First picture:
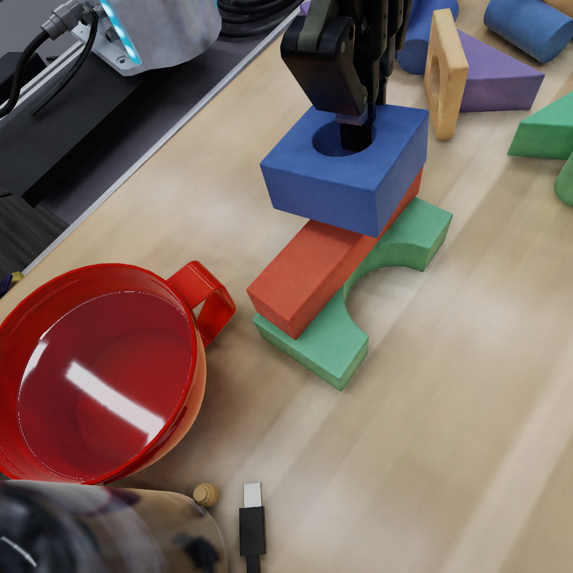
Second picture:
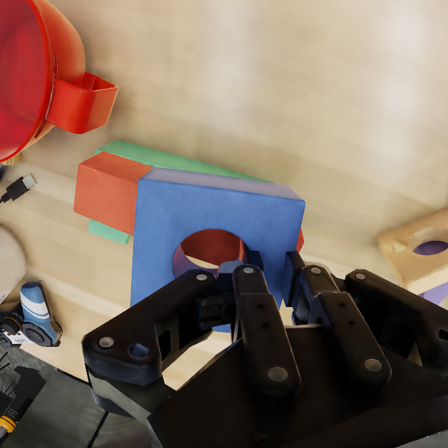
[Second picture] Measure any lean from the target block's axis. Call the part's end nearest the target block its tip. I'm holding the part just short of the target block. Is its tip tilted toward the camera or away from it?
Away from the camera.

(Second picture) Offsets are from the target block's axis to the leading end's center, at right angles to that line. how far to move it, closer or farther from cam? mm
farther, 8.3 mm

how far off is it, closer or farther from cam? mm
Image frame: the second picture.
closer, 8.3 mm

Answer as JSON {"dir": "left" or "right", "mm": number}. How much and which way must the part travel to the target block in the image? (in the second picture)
{"dir": "left", "mm": 20.1}

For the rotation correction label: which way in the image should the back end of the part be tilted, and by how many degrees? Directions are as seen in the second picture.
Left, 5°

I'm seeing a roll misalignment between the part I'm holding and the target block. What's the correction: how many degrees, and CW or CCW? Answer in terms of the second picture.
9° CW

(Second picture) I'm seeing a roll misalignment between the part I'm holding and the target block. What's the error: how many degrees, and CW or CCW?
9° CCW

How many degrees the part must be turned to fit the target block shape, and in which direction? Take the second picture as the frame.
9° clockwise
